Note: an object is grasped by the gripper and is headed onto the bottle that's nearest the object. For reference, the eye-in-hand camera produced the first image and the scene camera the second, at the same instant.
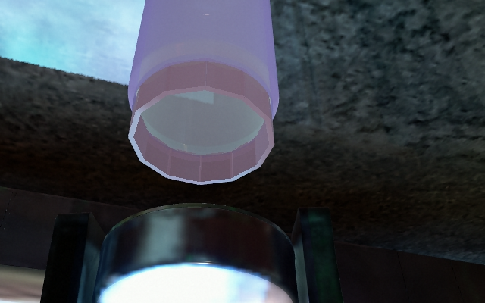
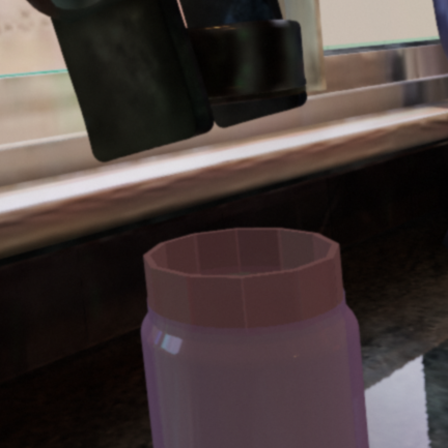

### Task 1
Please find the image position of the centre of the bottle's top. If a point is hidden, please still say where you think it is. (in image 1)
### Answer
(202, 141)

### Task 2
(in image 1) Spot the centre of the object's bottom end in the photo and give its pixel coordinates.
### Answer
(199, 256)

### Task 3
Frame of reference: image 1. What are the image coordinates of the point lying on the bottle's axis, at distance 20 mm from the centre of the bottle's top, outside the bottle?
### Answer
(199, 203)

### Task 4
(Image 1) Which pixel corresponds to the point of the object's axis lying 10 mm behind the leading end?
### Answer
(197, 296)

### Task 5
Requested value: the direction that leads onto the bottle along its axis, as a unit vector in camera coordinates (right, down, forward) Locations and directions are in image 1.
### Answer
[-0.02, -0.75, 0.66]

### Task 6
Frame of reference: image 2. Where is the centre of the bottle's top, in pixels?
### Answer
(237, 249)

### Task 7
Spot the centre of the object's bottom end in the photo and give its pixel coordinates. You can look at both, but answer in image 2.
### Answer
(192, 102)

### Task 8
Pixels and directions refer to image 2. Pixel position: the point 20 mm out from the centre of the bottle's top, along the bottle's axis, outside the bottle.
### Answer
(228, 152)

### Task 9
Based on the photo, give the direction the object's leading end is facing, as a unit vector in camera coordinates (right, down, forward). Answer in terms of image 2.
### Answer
[0.11, 0.99, 0.08]

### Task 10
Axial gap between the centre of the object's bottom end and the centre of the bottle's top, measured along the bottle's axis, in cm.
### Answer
3.1 cm

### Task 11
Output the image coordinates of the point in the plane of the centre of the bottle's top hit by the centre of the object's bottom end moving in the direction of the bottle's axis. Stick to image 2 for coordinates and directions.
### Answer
(207, 247)

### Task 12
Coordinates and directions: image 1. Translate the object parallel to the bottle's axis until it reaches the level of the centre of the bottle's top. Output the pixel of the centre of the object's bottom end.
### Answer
(203, 157)

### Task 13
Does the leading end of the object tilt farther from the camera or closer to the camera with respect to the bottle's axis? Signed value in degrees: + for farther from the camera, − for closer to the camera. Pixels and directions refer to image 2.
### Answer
0.2

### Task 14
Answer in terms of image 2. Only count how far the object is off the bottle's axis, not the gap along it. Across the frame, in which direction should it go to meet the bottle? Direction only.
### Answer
right

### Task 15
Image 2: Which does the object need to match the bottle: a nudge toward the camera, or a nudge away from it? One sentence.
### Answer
It needs a nudge toward the camera.

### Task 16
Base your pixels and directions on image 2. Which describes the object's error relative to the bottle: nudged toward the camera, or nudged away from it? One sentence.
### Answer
It's nudged away from the camera.

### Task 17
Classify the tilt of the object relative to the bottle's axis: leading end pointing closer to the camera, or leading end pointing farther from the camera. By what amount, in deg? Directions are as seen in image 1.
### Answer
farther, 0.3°
